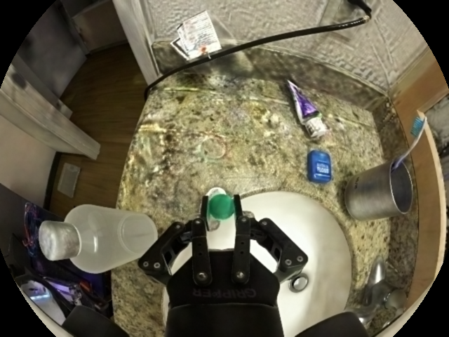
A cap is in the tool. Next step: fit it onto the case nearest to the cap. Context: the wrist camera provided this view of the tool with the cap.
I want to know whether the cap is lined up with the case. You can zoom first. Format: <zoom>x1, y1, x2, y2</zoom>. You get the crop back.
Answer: <zoom>180, 150, 280, 250</zoom>
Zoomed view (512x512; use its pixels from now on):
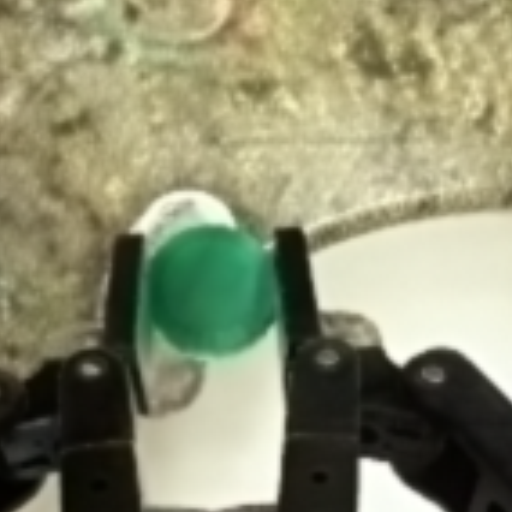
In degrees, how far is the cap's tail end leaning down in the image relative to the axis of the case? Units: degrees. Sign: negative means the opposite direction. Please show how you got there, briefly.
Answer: Bottom at (211, 295)
10 mm back along its center line: (211, 286)
If it were straight, that would be at (211, 292)
The difference has a component of 6.3 px up in the image
At about 4.44 px/mm, that's 6.3 / 4.44 = 1.4 mm
Its tail end leans asin(1.4 / 10) = 8° that way, so its bottom points down in the image
Answer: -8
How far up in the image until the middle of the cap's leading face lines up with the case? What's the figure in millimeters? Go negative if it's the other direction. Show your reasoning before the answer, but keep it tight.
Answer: Bottom at (211, 295), case at (187, 241)
Gap along the axis ≈ 19.8 mm
Pushed straight on, it lands at (211, 299)
Its miss has a component of 58.5 px down in the image
Scale that way ≈ 3.83 px/mm
Offset = 58.5 / 3.83 = 15.3 mm
Answer: 15.3
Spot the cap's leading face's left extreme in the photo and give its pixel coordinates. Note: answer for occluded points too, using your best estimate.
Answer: (143, 294)
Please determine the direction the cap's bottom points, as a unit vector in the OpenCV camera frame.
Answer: [-0.01, 0.43, 0.90]
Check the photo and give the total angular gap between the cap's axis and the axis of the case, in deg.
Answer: 8°
